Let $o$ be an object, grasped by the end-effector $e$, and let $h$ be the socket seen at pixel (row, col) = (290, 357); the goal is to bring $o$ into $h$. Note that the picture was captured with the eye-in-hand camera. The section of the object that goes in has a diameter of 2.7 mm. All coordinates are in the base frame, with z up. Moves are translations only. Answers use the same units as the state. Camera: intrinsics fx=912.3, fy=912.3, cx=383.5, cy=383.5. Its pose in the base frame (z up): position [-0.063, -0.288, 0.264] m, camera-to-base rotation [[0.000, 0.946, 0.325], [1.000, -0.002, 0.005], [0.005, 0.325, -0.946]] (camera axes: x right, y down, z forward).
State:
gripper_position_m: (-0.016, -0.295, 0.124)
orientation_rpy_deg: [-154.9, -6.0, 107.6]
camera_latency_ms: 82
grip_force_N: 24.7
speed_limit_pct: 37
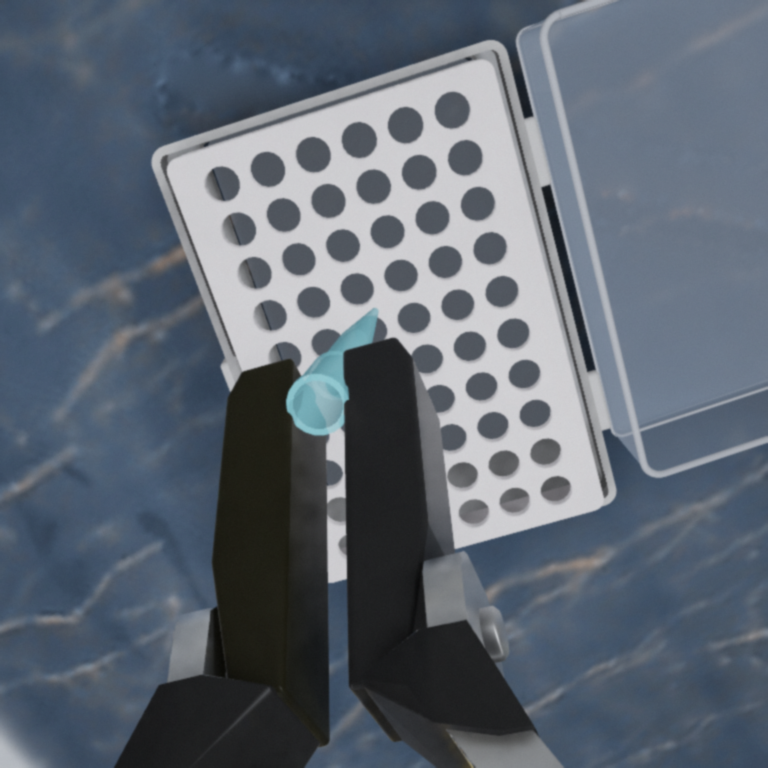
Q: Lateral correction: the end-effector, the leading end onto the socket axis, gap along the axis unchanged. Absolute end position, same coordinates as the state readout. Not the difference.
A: (-0.018, -0.299, 0.124)
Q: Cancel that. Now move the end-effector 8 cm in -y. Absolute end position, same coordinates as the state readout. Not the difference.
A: (-0.016, -0.375, 0.124)
